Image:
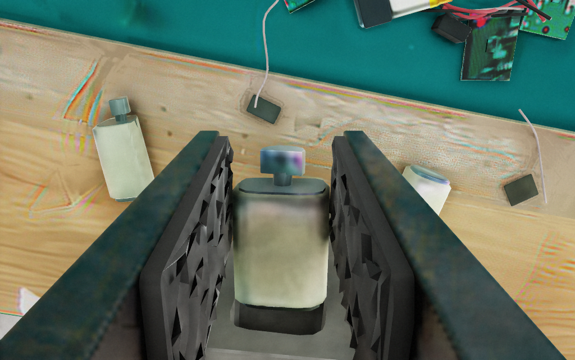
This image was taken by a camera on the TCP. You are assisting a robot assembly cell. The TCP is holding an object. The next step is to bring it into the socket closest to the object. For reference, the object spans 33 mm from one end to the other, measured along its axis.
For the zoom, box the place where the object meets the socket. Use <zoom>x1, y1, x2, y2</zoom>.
<zoom>80, 60, 380, 360</zoom>
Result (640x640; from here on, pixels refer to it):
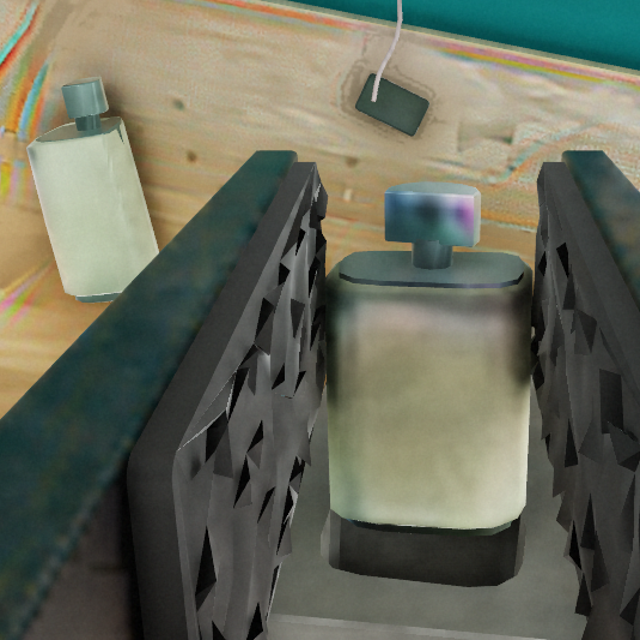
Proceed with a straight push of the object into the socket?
No. Swing the object's back end 3° to the right and 4° toward the viewer, pivoting on its leading end. Then slide it straight in.
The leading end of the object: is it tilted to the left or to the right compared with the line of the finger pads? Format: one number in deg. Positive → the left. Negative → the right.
+1
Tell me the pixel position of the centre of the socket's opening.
(424, 537)
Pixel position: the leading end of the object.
(429, 508)
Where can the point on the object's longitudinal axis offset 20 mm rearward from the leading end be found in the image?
(430, 325)
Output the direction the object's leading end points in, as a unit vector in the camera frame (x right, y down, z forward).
[-0.01, 0.97, 0.26]
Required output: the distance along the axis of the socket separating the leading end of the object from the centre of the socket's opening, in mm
4
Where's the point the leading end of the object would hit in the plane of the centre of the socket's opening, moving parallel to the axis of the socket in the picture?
(426, 536)
